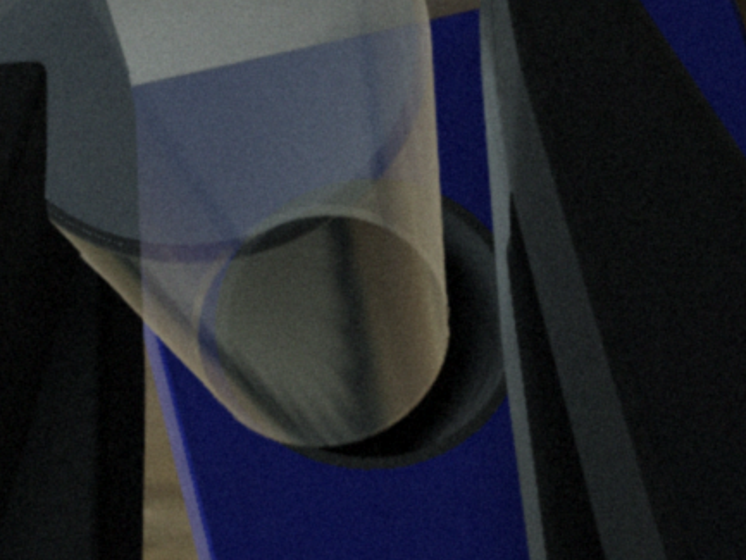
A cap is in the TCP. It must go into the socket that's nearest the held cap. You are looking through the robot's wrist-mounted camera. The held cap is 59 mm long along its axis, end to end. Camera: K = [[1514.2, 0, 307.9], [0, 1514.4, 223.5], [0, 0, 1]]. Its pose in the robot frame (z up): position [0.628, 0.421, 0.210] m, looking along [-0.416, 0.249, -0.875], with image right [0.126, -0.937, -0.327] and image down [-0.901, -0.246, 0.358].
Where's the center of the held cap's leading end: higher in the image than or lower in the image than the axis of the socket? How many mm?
2.1 mm lower
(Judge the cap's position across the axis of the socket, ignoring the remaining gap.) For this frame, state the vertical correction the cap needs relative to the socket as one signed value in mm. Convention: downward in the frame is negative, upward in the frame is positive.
+2.1 mm
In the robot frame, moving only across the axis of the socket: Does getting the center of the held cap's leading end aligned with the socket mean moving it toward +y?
no
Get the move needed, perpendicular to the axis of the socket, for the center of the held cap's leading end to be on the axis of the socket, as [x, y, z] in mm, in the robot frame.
[2.0, -4.3, -3.3]
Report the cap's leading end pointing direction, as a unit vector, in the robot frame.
[-0.63, 0.09, -0.77]
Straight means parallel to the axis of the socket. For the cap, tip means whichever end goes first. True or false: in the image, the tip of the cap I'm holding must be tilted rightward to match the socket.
False
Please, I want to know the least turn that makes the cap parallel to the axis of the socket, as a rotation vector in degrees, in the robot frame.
[8, 0, -7]
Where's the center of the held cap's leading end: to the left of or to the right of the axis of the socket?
left
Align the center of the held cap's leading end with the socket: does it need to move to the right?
yes
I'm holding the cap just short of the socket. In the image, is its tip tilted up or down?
Down
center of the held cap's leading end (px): [322, 328]
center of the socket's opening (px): [372, 321]
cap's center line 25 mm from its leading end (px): [292, 247]
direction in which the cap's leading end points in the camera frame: [0.09, 0.27, 0.96]
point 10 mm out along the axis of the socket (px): [389, 302]
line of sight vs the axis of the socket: 11.9°
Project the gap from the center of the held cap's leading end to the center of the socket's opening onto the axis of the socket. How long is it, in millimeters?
Can't tell exactly when looking along the axis: roughly 0 to 11 mm. A look from the side would help.
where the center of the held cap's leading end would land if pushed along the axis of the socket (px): [310, 344]
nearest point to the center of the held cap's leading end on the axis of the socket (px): [388, 304]
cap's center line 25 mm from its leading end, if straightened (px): [363, 270]
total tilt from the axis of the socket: 11.0°
